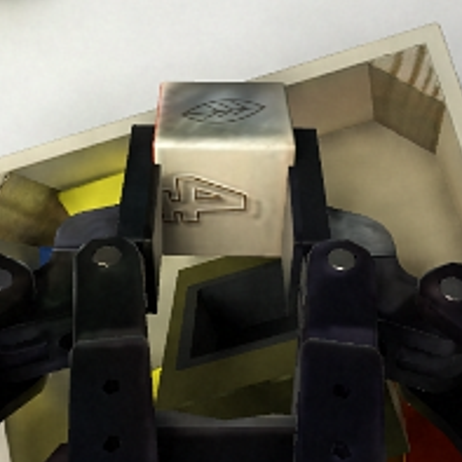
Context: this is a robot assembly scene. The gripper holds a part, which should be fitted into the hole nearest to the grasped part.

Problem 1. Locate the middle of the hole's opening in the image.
(254, 304)
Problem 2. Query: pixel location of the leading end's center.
(220, 219)
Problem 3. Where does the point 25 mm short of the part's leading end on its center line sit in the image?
(222, 128)
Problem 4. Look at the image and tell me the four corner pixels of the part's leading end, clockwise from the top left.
(162, 184), (277, 185), (287, 259), (155, 257)
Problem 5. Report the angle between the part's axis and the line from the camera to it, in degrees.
54.2 degrees
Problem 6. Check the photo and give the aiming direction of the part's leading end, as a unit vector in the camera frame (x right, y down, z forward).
[0.00, 0.85, 0.52]
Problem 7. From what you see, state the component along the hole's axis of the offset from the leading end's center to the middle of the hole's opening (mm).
25.6 mm
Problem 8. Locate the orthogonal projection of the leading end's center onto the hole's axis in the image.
(220, 216)
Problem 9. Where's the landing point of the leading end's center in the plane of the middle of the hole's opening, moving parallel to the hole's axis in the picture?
(254, 307)
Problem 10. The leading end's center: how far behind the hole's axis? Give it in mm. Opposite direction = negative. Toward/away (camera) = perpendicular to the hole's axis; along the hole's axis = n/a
-1.5
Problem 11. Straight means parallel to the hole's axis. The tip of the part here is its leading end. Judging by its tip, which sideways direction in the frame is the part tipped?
Left
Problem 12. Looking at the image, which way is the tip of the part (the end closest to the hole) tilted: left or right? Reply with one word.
left
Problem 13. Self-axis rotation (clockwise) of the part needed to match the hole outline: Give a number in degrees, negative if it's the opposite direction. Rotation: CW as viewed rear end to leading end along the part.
0.8
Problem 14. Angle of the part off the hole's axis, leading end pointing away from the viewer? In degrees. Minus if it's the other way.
15.4
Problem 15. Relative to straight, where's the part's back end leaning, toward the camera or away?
It's leaning toward the camera.
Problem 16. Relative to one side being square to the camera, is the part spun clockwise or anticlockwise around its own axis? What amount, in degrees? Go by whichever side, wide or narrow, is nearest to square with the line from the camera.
Anticlockwise, 1.5 degrees
